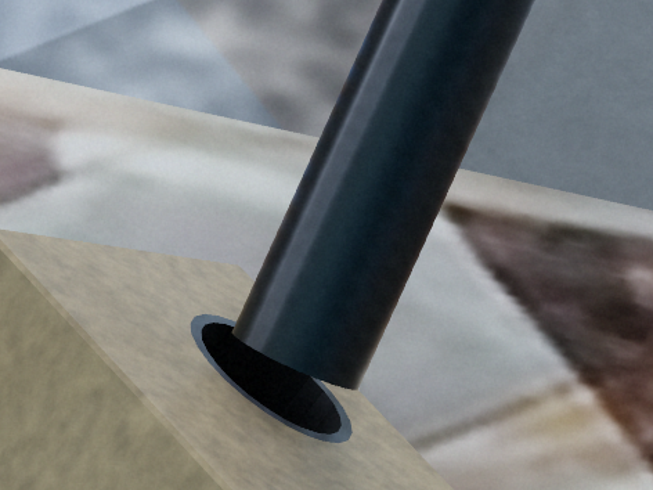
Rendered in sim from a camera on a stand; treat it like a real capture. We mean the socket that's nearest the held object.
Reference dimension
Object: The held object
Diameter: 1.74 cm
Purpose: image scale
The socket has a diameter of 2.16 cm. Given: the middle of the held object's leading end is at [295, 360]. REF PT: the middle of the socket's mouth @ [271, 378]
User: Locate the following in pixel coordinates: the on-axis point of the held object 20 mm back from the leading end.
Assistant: [360, 216]
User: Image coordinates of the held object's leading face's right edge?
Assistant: [358, 389]
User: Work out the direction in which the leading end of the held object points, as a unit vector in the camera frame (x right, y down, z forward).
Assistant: [-0.41, 0.91, 0.07]
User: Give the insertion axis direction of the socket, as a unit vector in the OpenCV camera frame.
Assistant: [-0.58, 0.78, 0.26]
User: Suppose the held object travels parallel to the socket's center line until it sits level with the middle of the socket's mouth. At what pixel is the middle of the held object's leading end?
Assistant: [271, 391]
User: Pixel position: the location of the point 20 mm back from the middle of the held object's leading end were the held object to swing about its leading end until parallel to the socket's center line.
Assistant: [387, 238]
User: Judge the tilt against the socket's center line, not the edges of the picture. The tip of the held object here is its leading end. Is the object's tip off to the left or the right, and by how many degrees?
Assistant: The right, 12°
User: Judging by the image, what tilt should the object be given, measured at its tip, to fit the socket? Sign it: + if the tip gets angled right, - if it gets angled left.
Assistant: -12°
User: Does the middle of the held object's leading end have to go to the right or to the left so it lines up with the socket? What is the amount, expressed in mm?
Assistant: 1.0 mm left
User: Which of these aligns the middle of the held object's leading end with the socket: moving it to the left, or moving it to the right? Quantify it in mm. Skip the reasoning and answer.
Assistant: 1.0 mm left
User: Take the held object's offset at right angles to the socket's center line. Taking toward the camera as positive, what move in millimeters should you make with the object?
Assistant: -4.3 mm
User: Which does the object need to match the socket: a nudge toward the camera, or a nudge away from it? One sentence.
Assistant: It needs a nudge away from the camera.
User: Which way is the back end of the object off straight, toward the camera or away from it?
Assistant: Away from the camera, by 10°.
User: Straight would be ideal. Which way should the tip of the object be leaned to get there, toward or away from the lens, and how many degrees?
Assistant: Away from the lens, 10°
